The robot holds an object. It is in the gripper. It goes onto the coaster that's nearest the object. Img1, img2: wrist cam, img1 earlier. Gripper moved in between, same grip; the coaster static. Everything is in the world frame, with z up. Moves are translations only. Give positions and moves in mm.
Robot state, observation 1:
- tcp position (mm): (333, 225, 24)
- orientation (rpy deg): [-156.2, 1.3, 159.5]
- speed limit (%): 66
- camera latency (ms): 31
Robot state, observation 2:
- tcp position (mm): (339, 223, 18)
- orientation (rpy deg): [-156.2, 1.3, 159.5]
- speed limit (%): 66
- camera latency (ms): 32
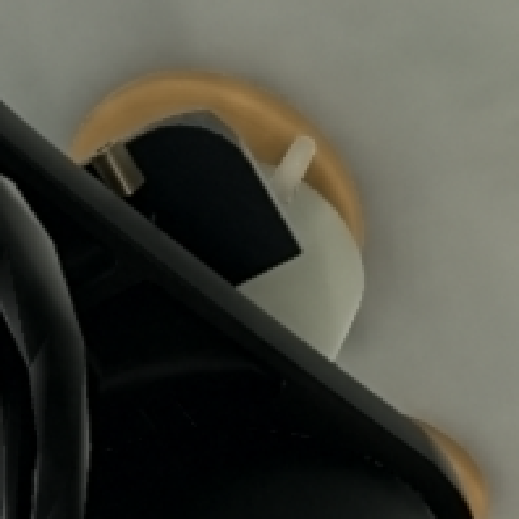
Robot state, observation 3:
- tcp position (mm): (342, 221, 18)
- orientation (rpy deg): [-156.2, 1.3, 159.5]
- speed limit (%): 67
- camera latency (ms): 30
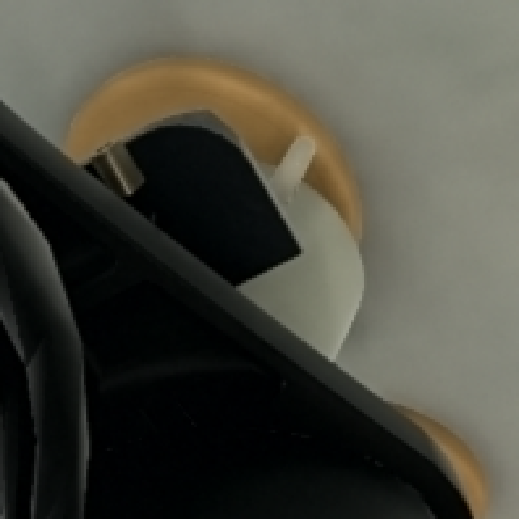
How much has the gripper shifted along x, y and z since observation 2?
(3, -2, 0)

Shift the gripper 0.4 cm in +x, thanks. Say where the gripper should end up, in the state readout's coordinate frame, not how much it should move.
(346, 221, 18)
